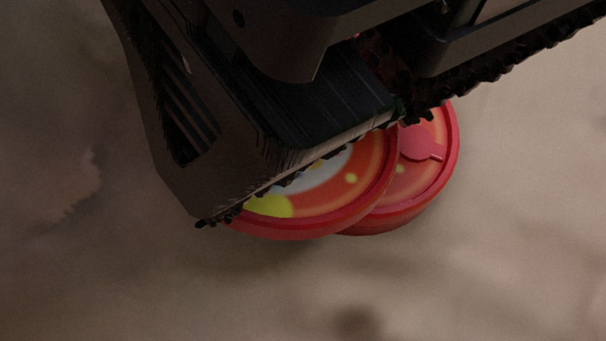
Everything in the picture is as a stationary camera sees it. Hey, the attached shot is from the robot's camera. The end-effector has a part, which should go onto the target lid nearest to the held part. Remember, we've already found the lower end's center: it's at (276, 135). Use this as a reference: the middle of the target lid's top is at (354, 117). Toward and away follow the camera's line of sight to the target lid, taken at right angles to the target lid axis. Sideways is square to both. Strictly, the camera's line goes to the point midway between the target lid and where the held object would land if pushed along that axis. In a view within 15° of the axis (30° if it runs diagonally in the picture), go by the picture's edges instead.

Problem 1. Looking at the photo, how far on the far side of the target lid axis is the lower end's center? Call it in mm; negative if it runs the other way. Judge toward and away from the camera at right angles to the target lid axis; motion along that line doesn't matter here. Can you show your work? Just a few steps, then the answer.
Lower end at (276, 135), target lid at (354, 117)
Gap along the axis ≈ 13.4 mm
Pushed straight on, it lands at (262, 168)
Its miss has a component of 86.2 px toward the camera
Scale that way ≈ 3.78 px/mm
Offset = 86.2 / 3.78 = 22.8 mm
=> -22.8

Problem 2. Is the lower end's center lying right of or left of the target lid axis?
Left

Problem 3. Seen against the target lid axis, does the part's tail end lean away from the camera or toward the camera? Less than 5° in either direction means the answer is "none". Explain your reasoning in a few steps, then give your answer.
If it were straight, the part would be seen about 35° from end-on
It's seen about 38° from end-on
Its tail end leans 38 - 35 = 3° away from the camera, so its lower end points toward the camera
=> none

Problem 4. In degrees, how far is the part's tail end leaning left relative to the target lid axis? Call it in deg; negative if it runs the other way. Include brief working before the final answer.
Lower end at (276, 135)
10 mm back along its center line: (285, 105)
If it were straight, that would be at (288, 109)
The difference has a component of 3.8 px left
At about 5.07 px/mm, that's 3.8 / 5.07 = 0.7 mm
Its tail end leans asin(0.7 / 10) = 4° that way, so its lower end points right
=> 4

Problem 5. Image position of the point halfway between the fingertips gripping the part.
(284, 145)

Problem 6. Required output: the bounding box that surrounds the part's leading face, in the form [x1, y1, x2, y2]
[154, 41, 395, 240]

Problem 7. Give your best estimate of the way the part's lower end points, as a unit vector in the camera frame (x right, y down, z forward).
[-0.20, 0.58, 0.79]

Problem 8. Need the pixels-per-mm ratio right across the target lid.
4.5
